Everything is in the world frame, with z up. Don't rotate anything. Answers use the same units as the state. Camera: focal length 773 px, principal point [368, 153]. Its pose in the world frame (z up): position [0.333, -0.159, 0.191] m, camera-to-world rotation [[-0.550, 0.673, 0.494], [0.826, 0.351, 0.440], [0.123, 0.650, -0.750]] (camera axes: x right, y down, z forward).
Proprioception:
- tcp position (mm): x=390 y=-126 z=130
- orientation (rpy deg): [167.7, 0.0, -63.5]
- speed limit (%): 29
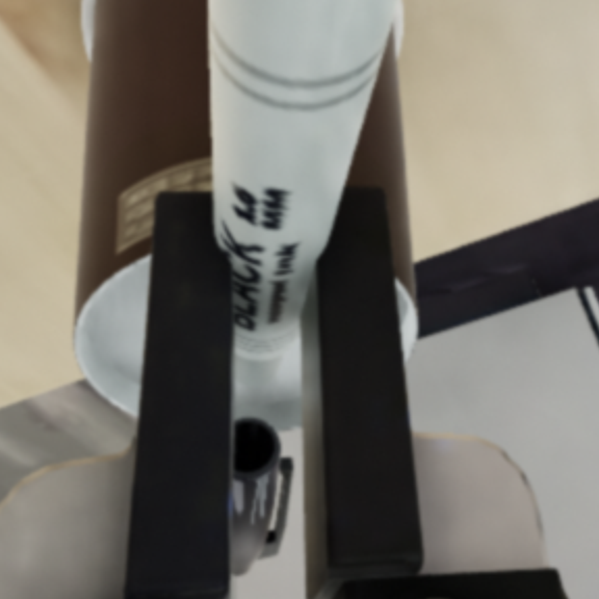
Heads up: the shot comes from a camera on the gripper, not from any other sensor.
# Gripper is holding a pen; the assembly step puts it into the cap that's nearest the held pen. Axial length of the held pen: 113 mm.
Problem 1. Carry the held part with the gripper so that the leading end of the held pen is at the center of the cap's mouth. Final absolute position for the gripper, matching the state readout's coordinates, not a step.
x=415 y=-114 z=130
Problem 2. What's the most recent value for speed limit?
29%
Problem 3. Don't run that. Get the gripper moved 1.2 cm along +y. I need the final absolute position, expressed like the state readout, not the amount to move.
x=390 y=-114 z=130
